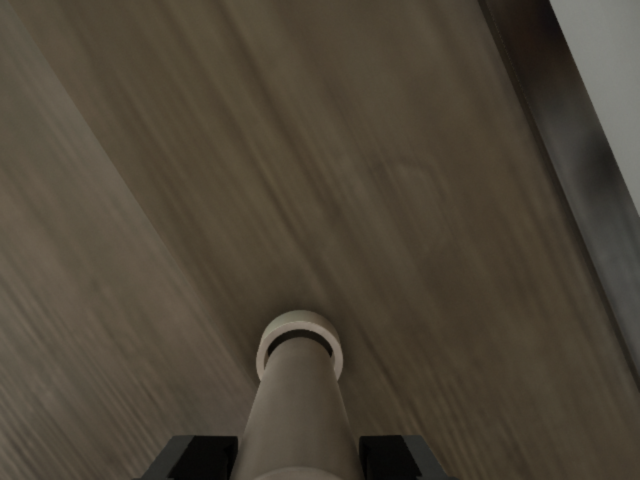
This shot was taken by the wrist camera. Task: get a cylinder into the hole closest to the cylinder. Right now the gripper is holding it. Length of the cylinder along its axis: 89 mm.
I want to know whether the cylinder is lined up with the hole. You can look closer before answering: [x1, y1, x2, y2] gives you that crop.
[150, 250, 380, 480]
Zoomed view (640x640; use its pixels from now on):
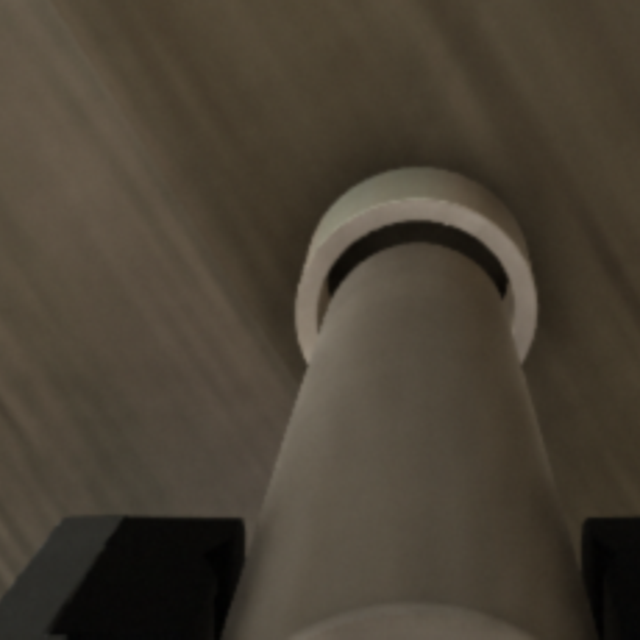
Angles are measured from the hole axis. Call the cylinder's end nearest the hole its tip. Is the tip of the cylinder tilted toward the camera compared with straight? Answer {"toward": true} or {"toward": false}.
{"toward": false}
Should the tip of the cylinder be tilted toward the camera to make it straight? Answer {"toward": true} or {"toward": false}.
{"toward": true}
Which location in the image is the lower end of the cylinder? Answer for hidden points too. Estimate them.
[415, 336]
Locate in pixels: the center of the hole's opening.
[416, 314]
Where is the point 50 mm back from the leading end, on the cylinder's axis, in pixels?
[409, 513]
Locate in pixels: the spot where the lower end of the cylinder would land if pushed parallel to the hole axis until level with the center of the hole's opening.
[416, 312]
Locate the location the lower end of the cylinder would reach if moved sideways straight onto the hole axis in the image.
[415, 338]
